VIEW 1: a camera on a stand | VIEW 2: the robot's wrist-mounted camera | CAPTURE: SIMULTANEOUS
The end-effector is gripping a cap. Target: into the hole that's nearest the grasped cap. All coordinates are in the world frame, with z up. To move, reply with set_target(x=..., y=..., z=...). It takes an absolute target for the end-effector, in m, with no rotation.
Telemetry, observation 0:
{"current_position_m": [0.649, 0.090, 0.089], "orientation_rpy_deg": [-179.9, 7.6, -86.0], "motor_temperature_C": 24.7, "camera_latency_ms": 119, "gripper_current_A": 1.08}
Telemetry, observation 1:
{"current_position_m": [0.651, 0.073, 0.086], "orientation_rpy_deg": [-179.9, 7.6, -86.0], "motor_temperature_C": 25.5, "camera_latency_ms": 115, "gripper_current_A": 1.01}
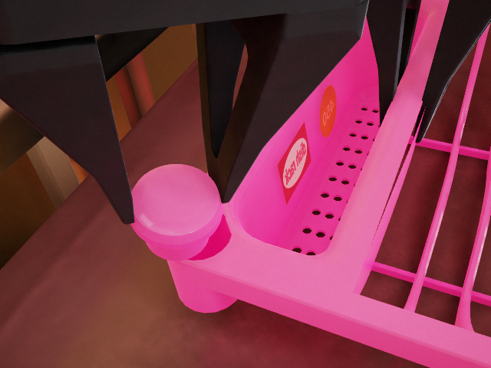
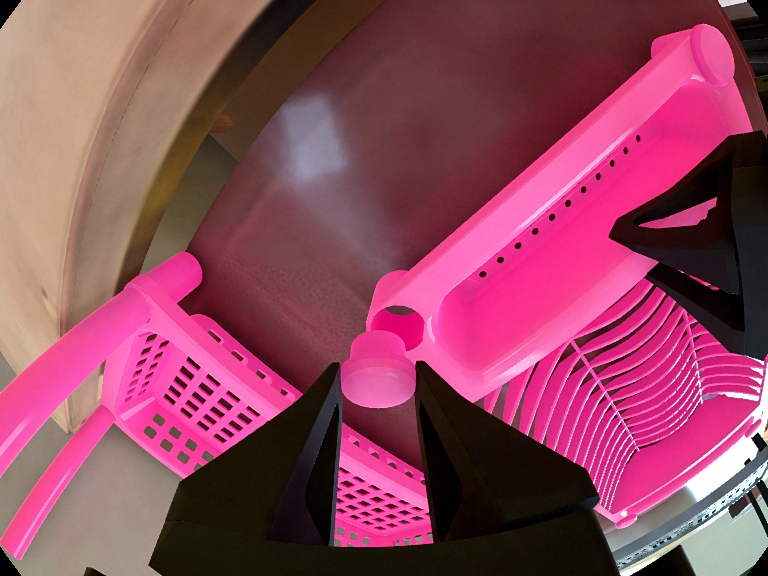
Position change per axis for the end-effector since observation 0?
[0.002, -0.017, -0.003]

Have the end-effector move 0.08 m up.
set_target(x=0.651, y=0.073, z=0.166)

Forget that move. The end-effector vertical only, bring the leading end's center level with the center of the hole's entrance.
set_target(x=0.651, y=0.073, z=0.077)

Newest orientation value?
[-179.9, 7.6, -86.0]
